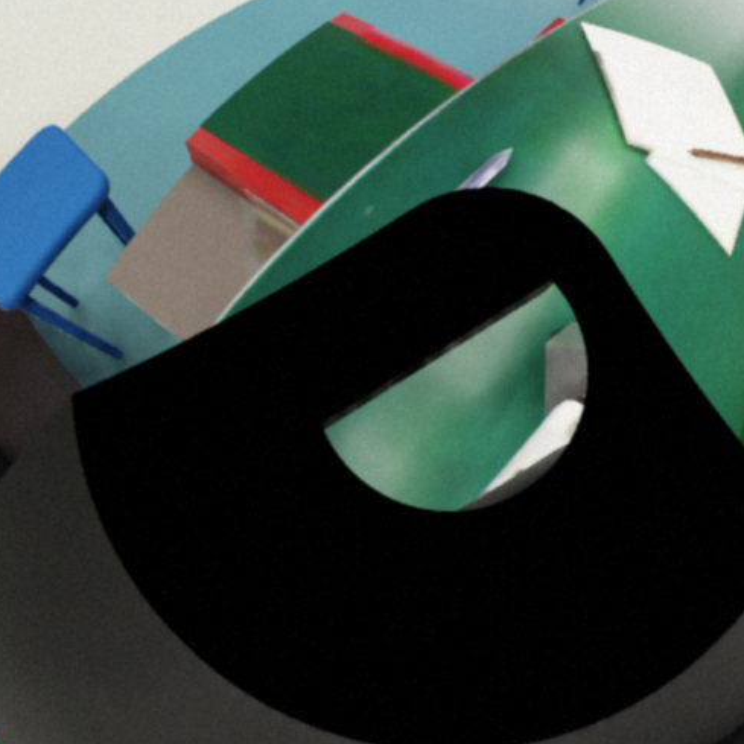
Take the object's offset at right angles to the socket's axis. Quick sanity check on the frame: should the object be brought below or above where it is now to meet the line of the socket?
Above
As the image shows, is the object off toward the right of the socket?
No
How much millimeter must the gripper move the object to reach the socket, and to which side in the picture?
3.4 mm to the right
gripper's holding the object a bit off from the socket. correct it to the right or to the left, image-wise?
to the right
